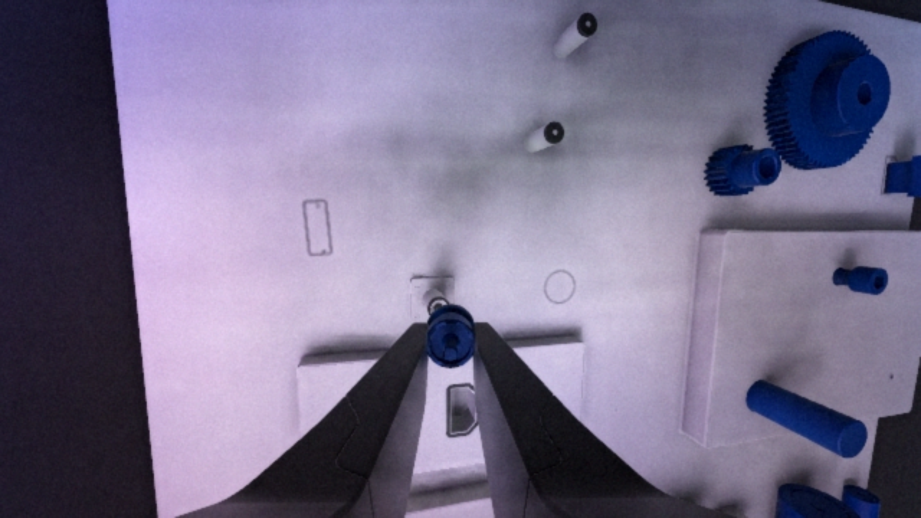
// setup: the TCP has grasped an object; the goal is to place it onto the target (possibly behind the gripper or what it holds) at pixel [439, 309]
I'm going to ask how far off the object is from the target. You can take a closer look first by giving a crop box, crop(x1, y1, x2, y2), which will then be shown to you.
crop(380, 260, 530, 410)
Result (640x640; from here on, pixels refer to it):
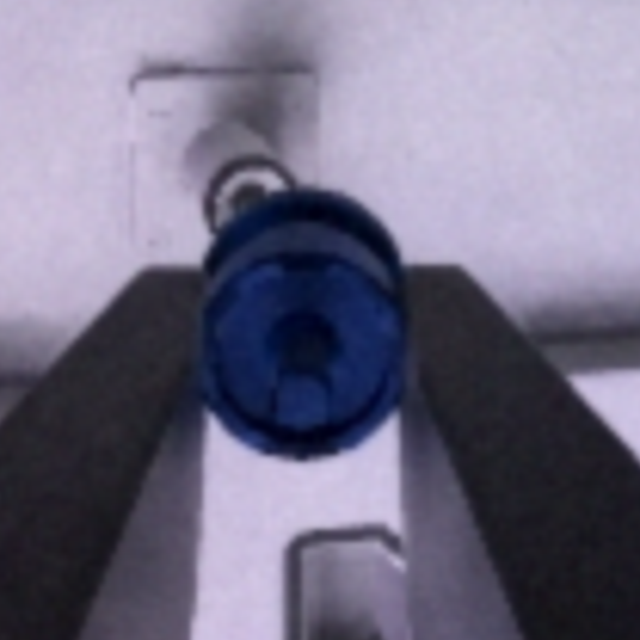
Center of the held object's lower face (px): [303, 285]
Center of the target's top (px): [254, 207]
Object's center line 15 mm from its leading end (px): [302, 359]
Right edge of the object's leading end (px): [405, 284]
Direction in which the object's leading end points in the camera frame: [-0.03, -0.11, 0.99]
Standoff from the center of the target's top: 19.8 mm
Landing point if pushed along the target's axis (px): [253, 213]

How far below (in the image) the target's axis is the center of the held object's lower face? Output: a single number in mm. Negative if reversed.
0.5

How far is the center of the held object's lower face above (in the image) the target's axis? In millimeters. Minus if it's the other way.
-0.5
